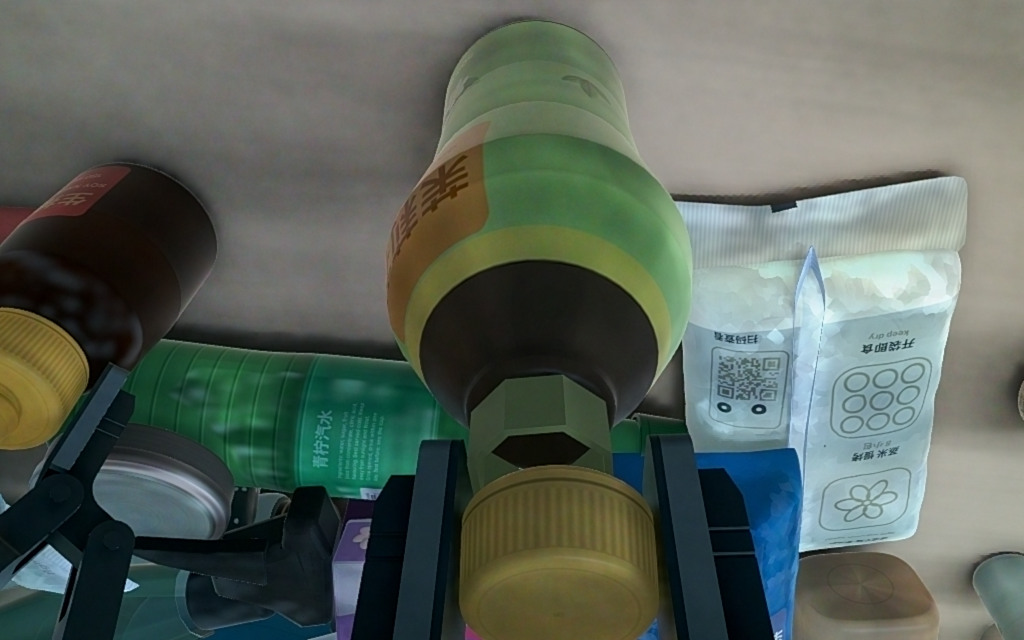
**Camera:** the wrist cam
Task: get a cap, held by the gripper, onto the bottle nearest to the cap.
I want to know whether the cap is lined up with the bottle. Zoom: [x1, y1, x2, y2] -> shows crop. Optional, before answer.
[370, 290, 720, 640]
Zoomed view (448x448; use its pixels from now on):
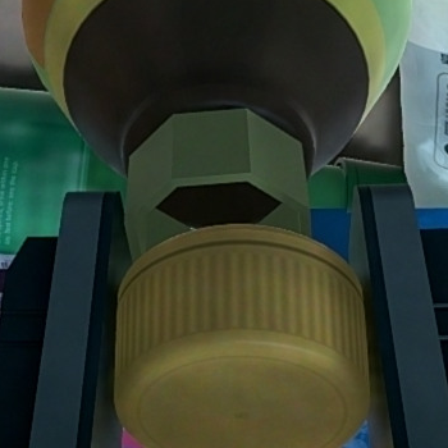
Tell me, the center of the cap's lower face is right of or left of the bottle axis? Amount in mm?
Right, 2 mm
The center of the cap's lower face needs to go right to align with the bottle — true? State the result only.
No
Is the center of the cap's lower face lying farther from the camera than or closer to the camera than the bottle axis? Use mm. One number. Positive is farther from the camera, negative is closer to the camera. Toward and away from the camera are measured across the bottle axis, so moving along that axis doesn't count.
3
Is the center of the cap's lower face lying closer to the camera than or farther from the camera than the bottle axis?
Farther
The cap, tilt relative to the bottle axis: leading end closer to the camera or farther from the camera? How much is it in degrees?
Closer, 4 degrees
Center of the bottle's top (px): [220, 242]
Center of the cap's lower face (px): [239, 299]
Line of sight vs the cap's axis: 54 degrees
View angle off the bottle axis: 47 degrees
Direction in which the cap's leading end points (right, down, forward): [0.03, -0.63, 0.77]
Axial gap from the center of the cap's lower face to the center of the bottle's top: 7 mm
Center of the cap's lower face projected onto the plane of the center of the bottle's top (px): [237, 258]
